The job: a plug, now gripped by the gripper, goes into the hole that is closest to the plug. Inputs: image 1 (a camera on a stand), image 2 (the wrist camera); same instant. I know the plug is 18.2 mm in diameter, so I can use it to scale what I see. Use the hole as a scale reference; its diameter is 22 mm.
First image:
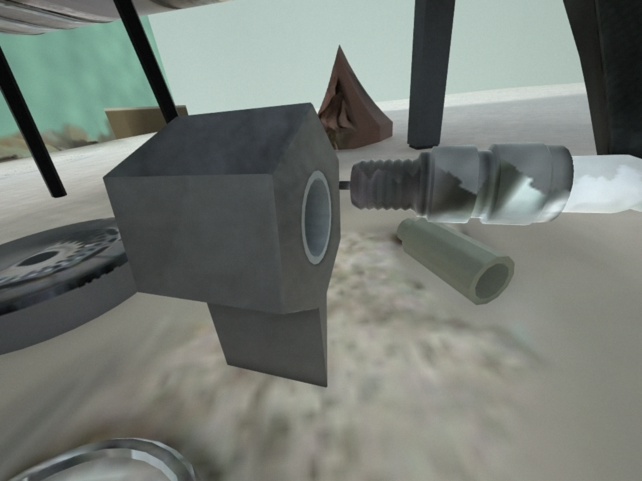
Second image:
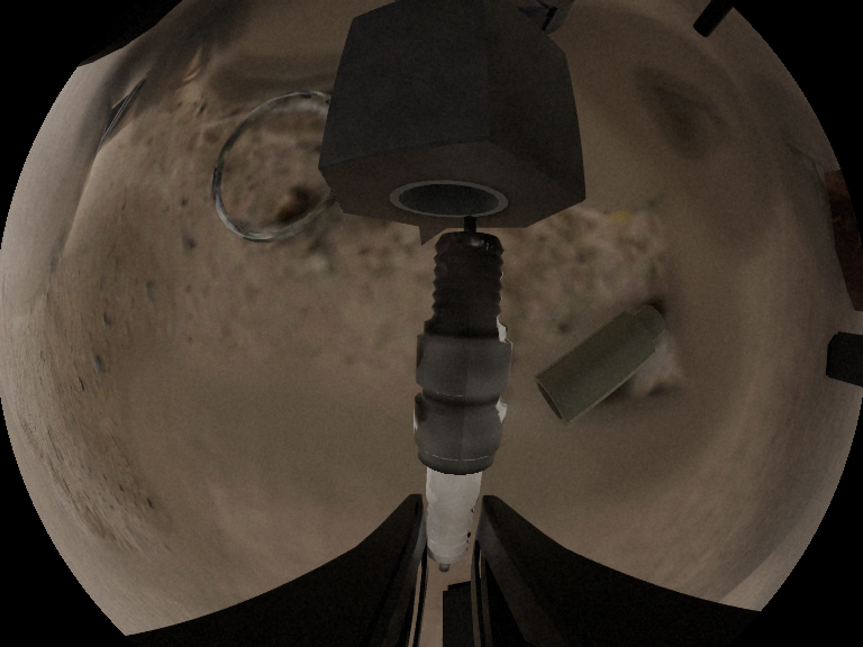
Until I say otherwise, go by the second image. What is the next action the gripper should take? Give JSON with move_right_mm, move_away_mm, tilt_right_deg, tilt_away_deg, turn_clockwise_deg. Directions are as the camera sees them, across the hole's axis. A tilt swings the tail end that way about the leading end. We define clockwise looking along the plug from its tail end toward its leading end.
{"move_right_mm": -4.5, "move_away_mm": 8.0, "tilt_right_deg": 0, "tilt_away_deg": 0, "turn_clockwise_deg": 0}
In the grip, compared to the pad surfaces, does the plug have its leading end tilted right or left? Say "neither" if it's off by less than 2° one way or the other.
neither
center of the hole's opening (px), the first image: (318, 218)
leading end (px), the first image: (337, 185)
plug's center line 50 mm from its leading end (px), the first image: (558, 184)
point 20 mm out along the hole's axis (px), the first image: (391, 220)
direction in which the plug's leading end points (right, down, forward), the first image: [-0.95, -0.06, 0.30]
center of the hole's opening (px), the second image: (448, 202)
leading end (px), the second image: (470, 215)
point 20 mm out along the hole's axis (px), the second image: (444, 291)
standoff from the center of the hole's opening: 5 mm
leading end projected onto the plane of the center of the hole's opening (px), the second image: (470, 190)
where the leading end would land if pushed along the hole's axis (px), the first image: (320, 185)
